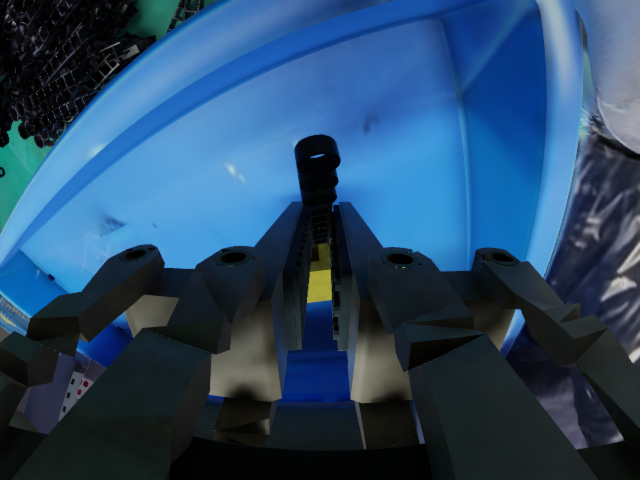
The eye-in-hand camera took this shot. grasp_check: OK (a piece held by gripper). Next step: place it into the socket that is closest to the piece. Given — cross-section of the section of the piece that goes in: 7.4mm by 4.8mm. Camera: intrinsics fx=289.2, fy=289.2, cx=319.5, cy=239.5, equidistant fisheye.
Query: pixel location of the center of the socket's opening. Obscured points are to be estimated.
x=305, y=252
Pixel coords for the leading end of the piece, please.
x=319, y=241
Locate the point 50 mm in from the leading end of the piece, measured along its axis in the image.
x=318, y=185
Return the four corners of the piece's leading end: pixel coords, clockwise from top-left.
x=310, y=237, x=327, y=235, x=329, y=245, x=312, y=248
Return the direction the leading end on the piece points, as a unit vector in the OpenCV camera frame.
[0.01, 0.30, 0.95]
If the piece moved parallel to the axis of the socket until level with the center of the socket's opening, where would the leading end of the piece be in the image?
x=320, y=256
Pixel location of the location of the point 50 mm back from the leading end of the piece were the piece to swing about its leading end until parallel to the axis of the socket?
x=314, y=153
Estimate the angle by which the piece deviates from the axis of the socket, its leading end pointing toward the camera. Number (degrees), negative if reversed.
-13
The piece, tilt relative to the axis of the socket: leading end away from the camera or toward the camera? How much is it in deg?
Away, 13°
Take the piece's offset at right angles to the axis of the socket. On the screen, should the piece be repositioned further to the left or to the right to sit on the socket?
It should be repositioned further to the left.
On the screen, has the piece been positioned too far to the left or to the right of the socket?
It has been positioned too far to the right.
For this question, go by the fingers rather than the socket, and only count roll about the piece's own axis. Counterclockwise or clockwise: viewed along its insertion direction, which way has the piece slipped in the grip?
It has slipped counterclockwise in the grip.
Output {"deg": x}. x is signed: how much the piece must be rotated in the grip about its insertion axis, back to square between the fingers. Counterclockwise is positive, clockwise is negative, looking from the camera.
{"deg": -10}
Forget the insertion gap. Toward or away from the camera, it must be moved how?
Away from the camera
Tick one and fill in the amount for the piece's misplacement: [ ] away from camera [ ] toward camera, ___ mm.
Toward camera, 2.7 mm
